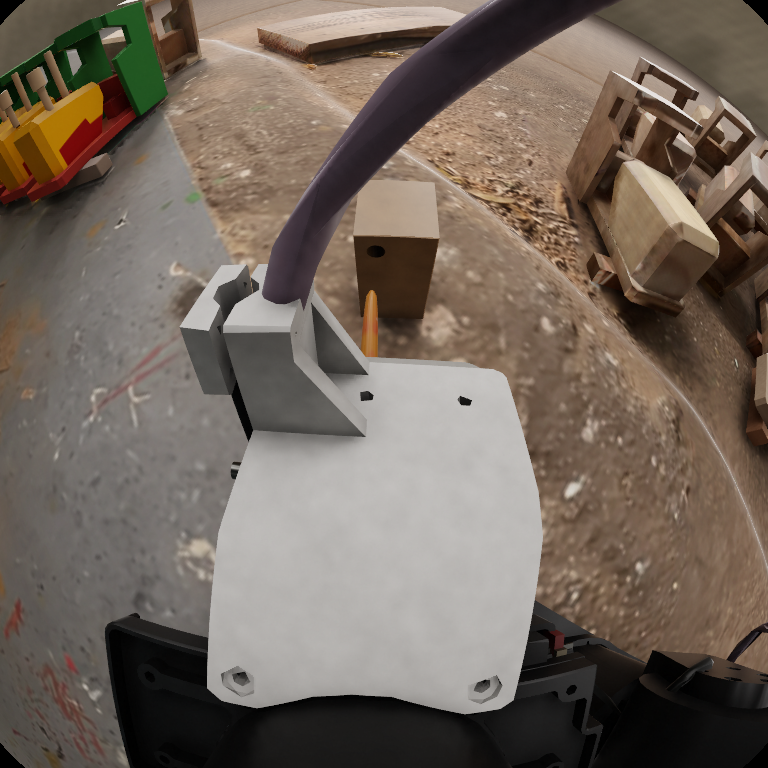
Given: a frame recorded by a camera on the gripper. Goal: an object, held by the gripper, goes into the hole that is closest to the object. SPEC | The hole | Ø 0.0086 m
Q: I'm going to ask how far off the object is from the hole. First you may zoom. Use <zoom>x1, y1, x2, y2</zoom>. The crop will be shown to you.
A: <zoom>290, 220, 420, 350</zoom>
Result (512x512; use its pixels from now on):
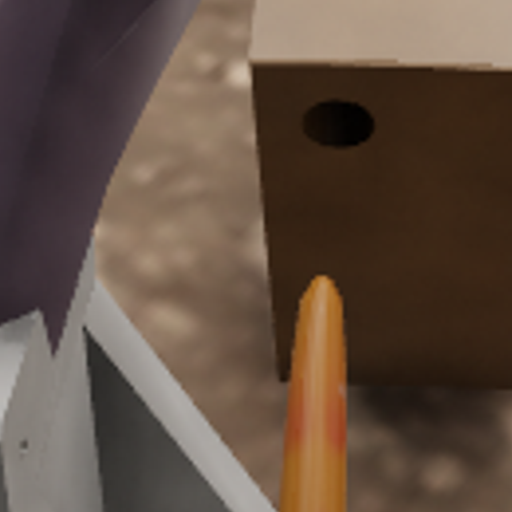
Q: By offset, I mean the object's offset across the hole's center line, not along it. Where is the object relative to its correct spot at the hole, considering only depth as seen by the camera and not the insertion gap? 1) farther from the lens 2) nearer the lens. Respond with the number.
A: 1
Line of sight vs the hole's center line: 48.9°
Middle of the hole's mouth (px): (337,124)
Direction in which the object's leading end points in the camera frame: [0.03, -0.98, 0.19]
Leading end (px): (322,280)
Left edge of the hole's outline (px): (300,122)
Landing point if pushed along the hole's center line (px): (330,135)
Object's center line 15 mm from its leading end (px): (316,407)
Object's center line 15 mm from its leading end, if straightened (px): (315,397)
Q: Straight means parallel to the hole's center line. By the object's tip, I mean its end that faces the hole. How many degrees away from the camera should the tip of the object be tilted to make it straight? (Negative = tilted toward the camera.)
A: 9.2°
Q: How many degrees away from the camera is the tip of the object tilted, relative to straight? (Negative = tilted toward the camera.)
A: -9.2°
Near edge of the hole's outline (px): (339,100)
